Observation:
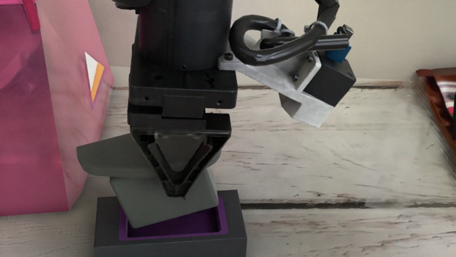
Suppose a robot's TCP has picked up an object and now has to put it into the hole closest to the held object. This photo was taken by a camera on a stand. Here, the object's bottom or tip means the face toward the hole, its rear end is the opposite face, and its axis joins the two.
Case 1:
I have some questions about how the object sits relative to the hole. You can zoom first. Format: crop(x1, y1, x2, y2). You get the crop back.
crop(90, 57, 290, 257)
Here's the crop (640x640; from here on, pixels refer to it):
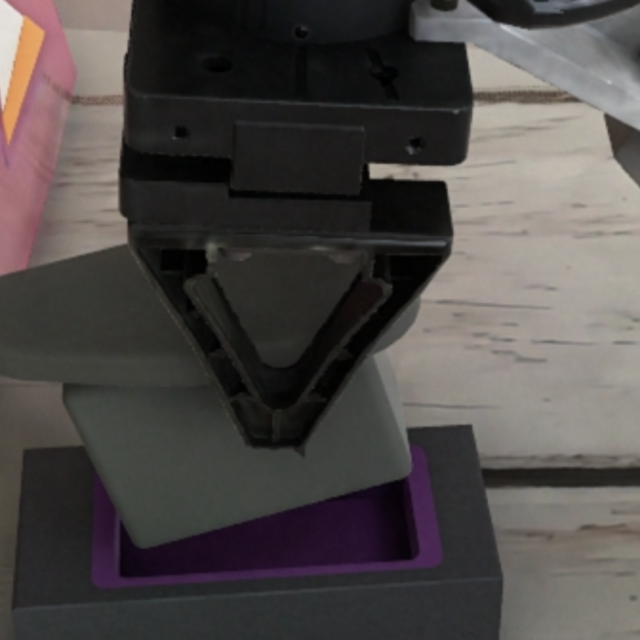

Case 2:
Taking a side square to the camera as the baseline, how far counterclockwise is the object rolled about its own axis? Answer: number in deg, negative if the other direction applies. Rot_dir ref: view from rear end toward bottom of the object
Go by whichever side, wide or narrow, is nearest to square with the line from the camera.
-12

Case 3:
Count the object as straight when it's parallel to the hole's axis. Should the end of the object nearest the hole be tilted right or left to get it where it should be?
left

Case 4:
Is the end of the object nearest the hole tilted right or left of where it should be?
right

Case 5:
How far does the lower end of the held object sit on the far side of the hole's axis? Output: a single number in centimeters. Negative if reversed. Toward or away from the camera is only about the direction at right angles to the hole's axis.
0.34
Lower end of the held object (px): (271, 468)
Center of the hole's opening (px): (265, 513)
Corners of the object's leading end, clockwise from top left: (138, 459), (399, 387), (414, 479), (137, 554)
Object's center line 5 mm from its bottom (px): (265, 454)
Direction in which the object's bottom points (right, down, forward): [0.24, 0.77, 0.59]
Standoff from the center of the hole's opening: 1.16 cm
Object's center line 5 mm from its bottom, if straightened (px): (271, 453)
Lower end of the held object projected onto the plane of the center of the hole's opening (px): (272, 503)
